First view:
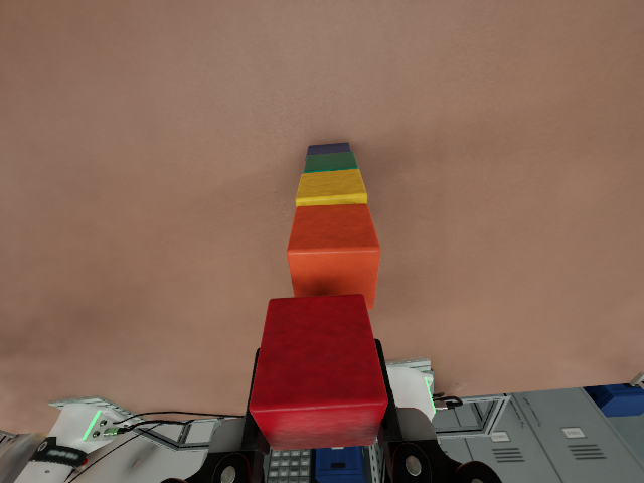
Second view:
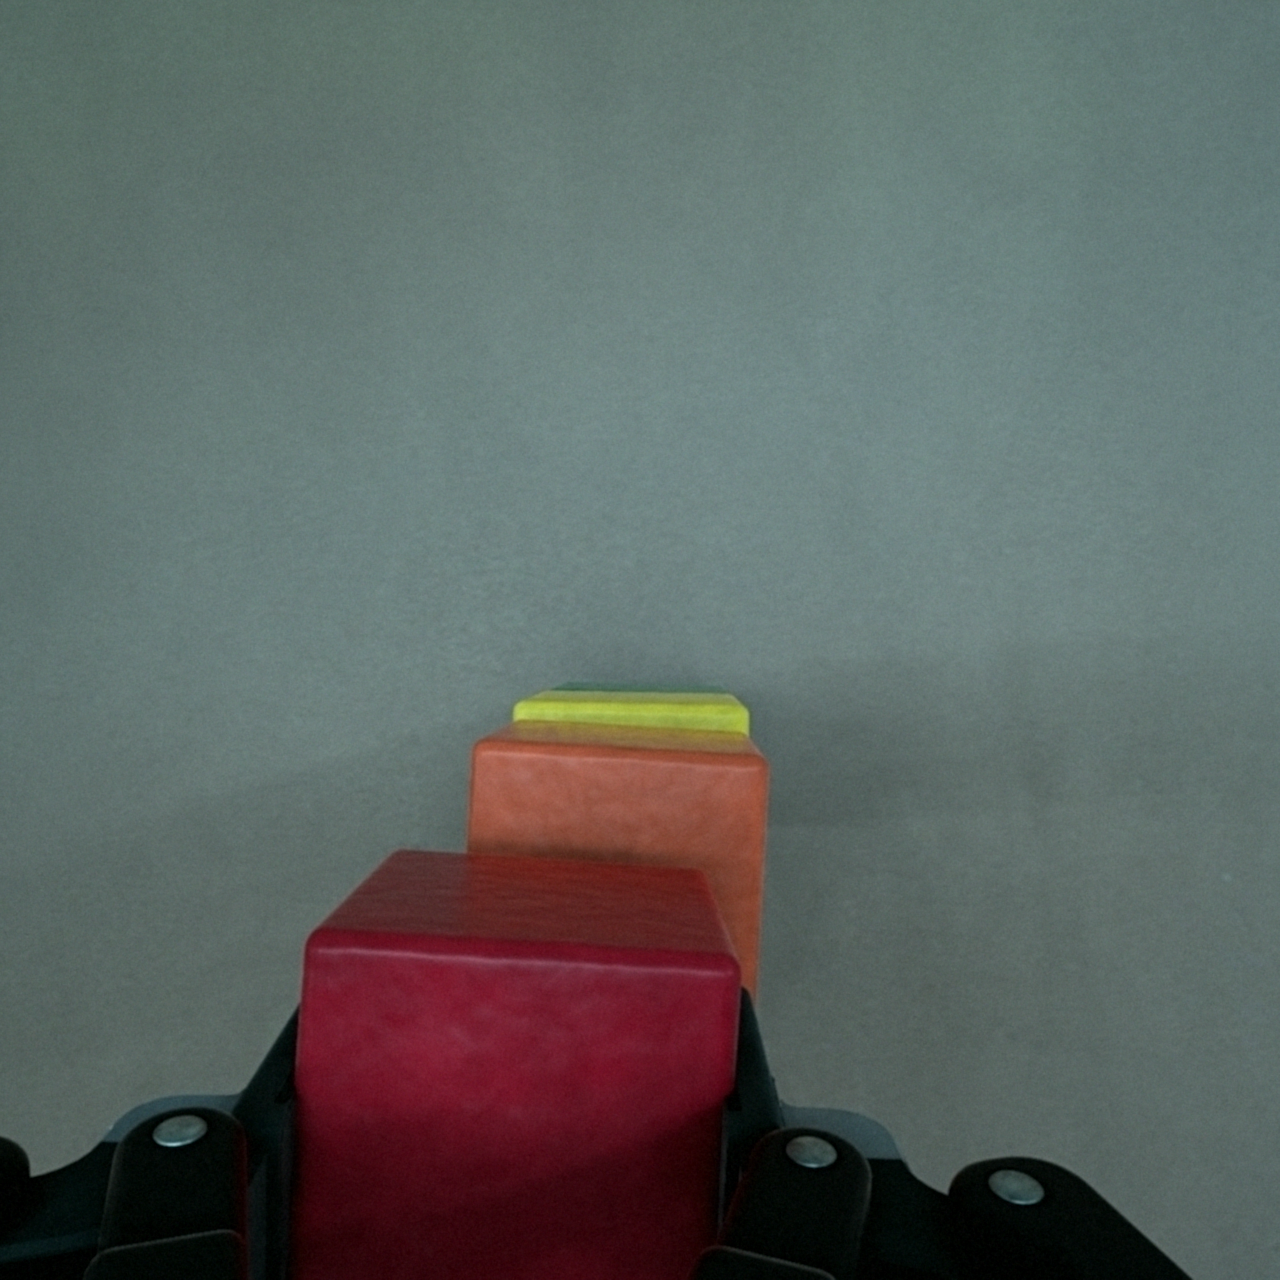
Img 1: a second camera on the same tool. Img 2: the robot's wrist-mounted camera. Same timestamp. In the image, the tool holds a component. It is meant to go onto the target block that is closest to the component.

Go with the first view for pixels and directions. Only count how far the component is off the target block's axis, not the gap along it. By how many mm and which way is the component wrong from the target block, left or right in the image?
9 mm left
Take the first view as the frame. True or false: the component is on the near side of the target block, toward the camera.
False
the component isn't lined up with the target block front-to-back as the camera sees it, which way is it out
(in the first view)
back, away from the camera
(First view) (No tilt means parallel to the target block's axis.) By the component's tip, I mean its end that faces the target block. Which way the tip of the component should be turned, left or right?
It should be turned to the right.
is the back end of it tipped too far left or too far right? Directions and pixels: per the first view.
right
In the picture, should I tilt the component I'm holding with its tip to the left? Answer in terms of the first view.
No
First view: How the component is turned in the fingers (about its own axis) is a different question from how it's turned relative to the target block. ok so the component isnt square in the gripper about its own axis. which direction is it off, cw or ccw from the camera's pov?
cw
